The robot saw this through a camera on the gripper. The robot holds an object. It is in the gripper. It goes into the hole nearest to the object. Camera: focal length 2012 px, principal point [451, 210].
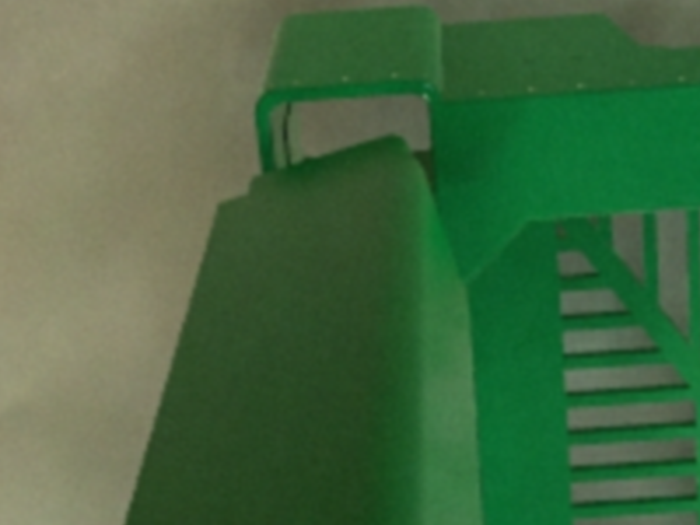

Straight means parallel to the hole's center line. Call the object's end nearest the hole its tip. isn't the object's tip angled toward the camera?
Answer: no

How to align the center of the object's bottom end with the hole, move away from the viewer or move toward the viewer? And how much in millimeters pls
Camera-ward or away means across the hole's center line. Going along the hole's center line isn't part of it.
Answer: 2.6 mm toward

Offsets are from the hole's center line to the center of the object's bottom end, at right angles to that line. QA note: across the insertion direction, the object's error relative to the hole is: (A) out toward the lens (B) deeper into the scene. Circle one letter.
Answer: B

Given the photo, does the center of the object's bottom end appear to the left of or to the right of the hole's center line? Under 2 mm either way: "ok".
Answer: ok

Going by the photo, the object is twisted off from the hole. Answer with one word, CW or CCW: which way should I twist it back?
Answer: CW

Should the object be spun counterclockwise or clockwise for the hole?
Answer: Clockwise
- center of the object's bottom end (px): [352, 224]
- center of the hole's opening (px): [354, 173]
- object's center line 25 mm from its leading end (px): [343, 319]
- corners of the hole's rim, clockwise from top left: [267, 104], [427, 92], [439, 240], [283, 250]
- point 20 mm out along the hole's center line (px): [346, 253]
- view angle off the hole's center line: 22°
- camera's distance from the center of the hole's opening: 20.5 cm
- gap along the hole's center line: 7.2 mm
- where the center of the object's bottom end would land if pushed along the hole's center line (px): [355, 196]
